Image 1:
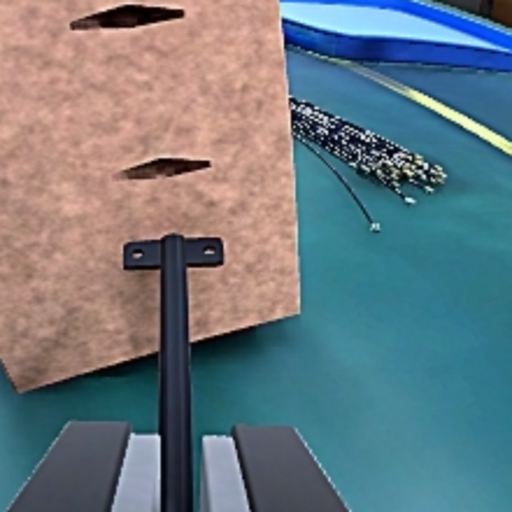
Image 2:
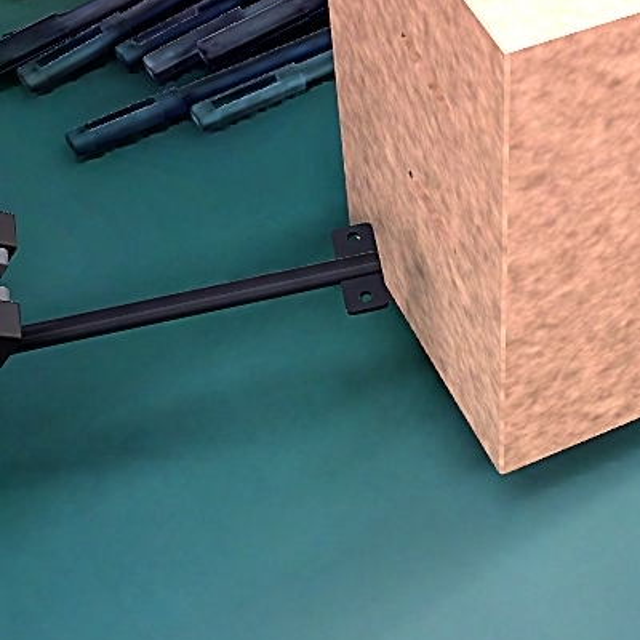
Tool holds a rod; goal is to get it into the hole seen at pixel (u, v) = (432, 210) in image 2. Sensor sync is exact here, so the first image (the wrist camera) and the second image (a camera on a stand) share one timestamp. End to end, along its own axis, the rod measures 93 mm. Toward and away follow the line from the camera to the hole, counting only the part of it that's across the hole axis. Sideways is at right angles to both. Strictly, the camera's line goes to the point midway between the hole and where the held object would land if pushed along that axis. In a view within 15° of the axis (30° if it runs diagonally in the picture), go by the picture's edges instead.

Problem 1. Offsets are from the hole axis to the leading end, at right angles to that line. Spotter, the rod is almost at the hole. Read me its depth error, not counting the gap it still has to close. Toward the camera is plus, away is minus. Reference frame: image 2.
-9 mm
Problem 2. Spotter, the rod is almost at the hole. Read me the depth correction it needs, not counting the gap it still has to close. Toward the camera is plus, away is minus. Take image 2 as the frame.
+9 mm
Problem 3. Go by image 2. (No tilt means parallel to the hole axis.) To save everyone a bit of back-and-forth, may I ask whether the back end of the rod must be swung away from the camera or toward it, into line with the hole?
Toward
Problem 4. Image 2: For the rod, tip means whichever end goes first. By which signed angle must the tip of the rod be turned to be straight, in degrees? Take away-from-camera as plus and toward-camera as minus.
+14°
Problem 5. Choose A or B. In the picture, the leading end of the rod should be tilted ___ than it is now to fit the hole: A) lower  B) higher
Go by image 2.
B
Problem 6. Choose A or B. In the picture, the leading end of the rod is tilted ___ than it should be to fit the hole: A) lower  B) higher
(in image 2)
A
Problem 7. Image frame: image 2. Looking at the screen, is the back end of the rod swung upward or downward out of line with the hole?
upward
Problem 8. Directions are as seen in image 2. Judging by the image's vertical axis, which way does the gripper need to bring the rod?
Up
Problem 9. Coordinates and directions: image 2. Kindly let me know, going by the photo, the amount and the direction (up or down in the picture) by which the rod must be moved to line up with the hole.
Up, 5 mm
